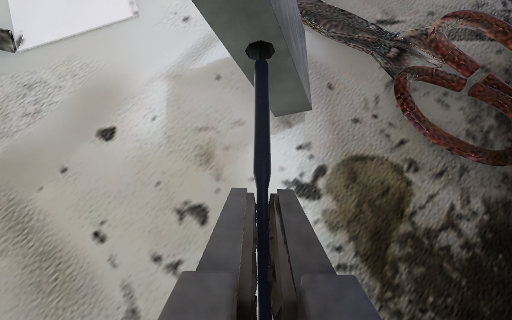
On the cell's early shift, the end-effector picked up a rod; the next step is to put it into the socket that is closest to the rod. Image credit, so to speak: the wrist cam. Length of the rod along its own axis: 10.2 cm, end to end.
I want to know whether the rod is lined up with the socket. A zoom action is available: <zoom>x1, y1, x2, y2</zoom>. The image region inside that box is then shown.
<zoom>180, 0, 320, 140</zoom>
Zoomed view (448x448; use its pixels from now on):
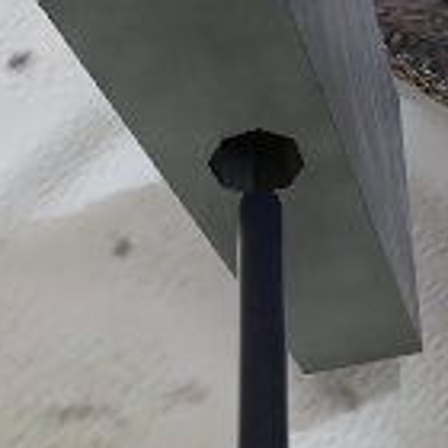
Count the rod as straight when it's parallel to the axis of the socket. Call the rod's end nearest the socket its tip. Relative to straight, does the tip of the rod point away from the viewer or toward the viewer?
away
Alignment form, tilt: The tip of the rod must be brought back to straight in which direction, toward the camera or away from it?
The tip must be brought back 14° toward the camera.
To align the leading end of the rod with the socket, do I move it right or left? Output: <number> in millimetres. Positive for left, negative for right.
0
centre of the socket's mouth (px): (256, 164)
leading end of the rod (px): (260, 206)
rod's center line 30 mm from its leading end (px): (263, 409)
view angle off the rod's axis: 39 degrees
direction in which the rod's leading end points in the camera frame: [0.00, -0.85, 0.52]
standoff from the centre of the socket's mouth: 6 mm
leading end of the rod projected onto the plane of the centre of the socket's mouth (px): (259, 167)
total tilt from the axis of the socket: 14 degrees
